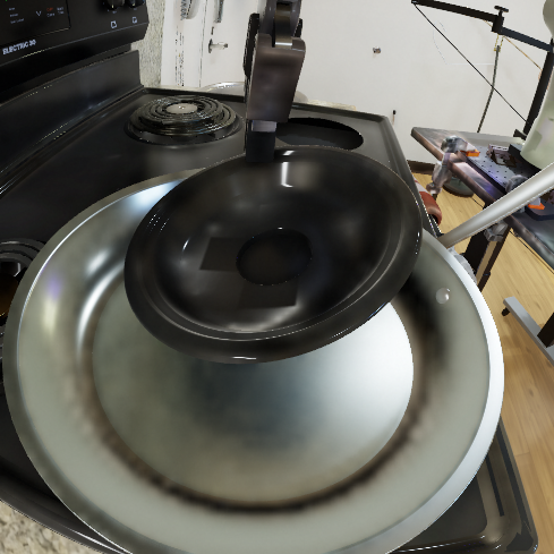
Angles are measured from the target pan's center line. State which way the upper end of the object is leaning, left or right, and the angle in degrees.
Left, 15 degrees
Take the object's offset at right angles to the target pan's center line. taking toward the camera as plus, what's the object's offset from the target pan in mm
-20 mm
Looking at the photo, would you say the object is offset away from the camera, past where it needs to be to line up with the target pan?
Yes
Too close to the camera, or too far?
Too far.
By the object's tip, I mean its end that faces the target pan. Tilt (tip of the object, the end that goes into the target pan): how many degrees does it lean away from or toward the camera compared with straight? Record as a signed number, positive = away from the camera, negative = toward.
2°
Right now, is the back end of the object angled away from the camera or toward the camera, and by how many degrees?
Toward the camera, 2 degrees
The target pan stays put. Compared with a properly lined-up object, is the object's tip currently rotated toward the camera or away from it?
The tip is rotated 2° away from the camera.
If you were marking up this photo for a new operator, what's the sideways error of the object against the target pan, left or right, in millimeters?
Right, 13 mm
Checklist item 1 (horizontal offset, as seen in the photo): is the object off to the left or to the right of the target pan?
Right
